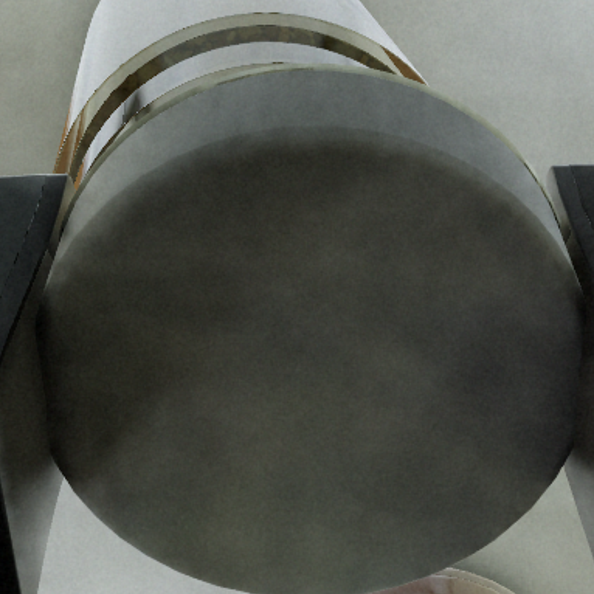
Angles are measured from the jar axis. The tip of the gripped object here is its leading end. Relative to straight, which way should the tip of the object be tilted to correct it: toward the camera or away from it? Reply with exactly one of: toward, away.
away
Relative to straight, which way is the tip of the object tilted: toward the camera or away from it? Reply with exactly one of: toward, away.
toward
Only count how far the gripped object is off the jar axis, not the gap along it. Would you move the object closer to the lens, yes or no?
Yes
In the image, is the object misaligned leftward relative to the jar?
No
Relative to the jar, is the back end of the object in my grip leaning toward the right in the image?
No
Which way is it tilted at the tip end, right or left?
right
